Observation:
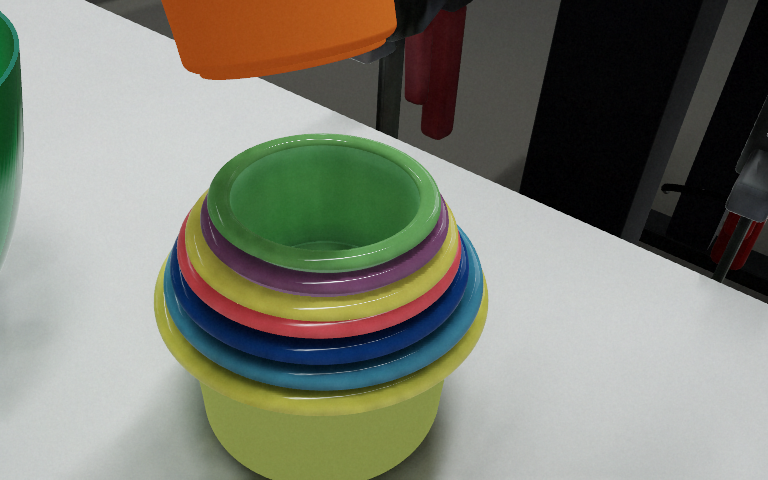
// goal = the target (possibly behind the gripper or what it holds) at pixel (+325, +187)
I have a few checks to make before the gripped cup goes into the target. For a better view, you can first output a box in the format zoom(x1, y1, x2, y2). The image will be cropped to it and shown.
zoom(70, 0, 490, 420)
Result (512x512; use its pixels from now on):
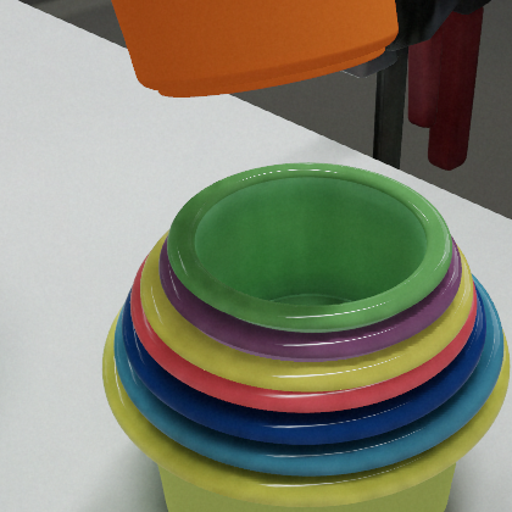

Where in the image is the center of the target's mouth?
(311, 228)

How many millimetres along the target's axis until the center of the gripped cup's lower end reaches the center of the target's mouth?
35 mm

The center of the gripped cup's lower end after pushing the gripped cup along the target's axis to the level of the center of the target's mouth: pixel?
(276, 247)

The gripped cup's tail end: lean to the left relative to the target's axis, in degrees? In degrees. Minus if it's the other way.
11

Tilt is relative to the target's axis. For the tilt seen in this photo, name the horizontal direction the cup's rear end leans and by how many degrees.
Left, 11°

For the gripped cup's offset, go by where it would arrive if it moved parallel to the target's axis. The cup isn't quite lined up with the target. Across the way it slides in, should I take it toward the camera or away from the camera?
away

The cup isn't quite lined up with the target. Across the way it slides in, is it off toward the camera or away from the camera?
toward

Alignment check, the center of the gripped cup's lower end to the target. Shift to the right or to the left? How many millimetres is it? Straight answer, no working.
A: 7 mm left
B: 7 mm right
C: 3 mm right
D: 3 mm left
B

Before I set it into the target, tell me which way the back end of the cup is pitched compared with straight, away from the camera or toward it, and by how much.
Away from the camera by 16°
